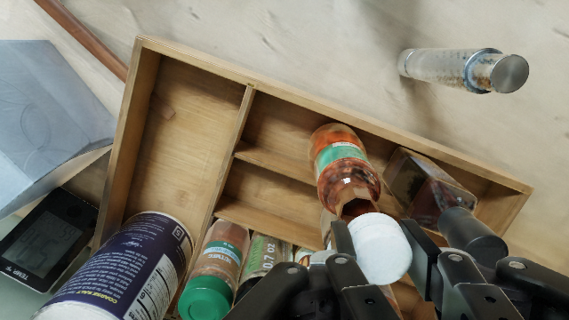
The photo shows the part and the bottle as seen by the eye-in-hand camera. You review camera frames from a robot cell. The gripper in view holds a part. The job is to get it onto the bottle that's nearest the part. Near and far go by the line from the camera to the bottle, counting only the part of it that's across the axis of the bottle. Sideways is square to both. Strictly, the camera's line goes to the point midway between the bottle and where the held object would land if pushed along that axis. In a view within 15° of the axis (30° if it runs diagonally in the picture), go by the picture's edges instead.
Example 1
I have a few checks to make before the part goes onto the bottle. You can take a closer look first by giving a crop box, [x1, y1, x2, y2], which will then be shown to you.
[320, 170, 440, 290]
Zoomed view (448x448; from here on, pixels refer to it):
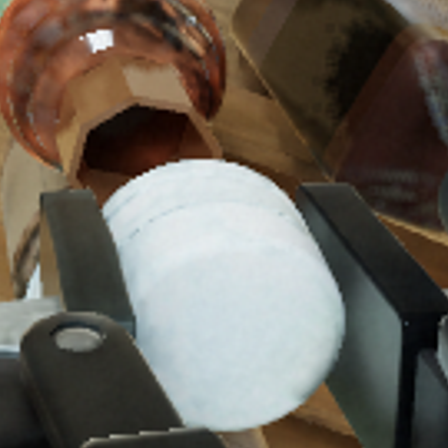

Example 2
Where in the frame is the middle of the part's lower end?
(194, 255)

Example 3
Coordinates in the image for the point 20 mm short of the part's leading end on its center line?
(231, 343)

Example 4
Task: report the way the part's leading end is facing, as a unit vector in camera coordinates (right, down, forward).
[0.03, -0.30, 0.95]

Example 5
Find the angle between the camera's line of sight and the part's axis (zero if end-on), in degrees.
33°

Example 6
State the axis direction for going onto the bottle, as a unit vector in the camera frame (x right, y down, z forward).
[0.03, -0.32, 0.95]

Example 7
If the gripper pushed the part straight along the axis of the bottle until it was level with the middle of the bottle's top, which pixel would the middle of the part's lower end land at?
(156, 161)

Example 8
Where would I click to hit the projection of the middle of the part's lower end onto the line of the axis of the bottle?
(180, 259)

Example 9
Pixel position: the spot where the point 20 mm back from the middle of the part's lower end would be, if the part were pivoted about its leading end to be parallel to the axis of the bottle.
(231, 345)
